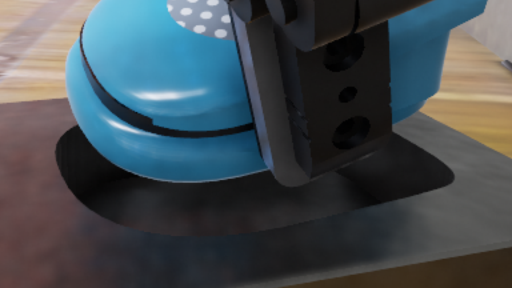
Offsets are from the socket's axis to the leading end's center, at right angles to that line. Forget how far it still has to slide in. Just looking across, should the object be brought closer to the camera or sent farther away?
closer

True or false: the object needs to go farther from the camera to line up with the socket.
False

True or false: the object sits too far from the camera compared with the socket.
True

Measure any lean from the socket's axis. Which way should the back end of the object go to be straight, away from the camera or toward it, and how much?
Away from the camera, 16 degrees.

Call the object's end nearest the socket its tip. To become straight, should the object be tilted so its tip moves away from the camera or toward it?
It should be tilted so its tip moves toward the camera.

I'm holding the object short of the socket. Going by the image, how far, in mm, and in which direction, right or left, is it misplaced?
2 mm, left
